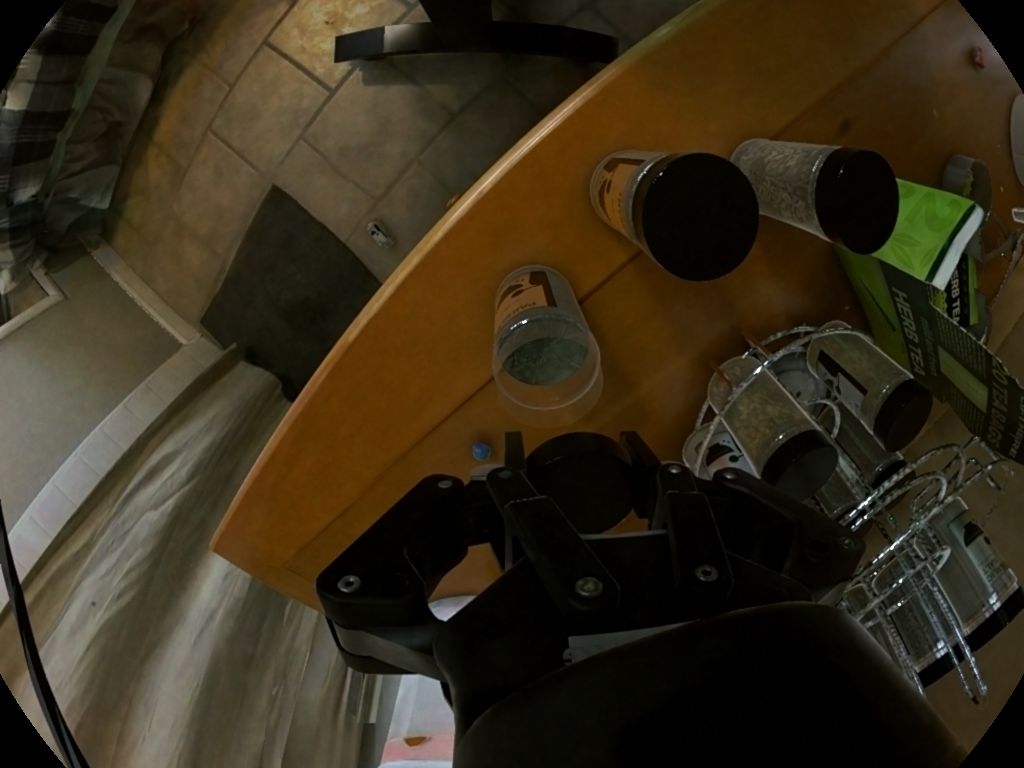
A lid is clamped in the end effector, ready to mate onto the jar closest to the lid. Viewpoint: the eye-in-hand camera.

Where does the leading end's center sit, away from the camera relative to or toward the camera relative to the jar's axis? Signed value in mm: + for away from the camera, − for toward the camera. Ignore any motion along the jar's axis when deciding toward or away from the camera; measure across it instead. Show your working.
Leading end at [576, 478], jar at [546, 366]
Gap along the axis ≈ 30.3 mm
Pushed straight on, it lands at [566, 430]
Its miss has a component of 65.9 px away from the camera
Scale that way ≈ 1.95 px/mm
Offset = 65.9 / 1.95 = 33.8 mm
Final answer: 33.8
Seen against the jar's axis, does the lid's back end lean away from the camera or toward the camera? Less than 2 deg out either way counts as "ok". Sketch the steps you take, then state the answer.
If it were straight, the lid would be seen about 47° from end-on
It's seen about 42° from end-on
Its back end leans 47 - 42 = 5° toward the camera, so its leading end points away from the camera
Final answer: Toward
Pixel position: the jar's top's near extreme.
[536, 317]
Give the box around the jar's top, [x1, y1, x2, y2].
[491, 315, 600, 411]
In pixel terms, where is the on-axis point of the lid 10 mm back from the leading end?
[579, 496]
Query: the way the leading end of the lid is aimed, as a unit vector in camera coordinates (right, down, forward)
[0.00, -0.46, 0.89]
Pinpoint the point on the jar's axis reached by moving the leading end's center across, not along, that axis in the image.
[554, 411]
